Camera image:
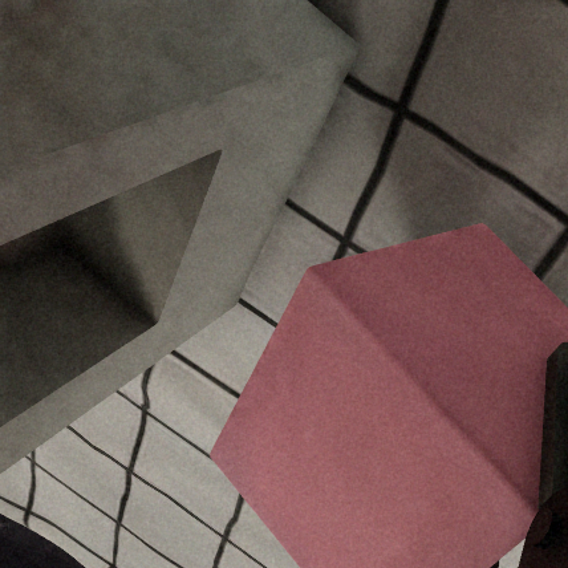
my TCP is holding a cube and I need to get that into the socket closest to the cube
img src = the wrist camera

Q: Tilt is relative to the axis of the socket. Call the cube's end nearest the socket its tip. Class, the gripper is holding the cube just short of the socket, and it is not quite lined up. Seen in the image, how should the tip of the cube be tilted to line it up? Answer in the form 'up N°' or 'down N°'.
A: down 10°
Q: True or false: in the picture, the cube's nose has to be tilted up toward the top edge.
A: False
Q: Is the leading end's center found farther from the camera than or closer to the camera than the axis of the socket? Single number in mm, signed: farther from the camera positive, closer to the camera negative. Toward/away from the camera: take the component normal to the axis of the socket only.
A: -0.6
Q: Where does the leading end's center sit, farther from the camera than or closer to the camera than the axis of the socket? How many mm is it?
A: 0.6 mm closer
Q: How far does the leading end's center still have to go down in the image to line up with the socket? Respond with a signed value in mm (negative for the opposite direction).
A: 24.5
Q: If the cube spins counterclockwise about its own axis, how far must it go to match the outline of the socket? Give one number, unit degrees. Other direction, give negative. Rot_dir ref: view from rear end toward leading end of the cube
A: 2
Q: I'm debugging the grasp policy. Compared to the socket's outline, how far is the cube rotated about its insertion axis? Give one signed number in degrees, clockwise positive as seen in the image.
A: 2°
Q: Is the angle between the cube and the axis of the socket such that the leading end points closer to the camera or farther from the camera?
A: farther
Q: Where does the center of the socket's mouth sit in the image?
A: (97, 296)
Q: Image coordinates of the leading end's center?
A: (346, 334)
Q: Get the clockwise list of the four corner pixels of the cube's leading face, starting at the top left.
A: (305, 262), (485, 217), (371, 378), (203, 455)
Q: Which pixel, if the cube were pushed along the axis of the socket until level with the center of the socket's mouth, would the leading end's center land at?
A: (181, 197)
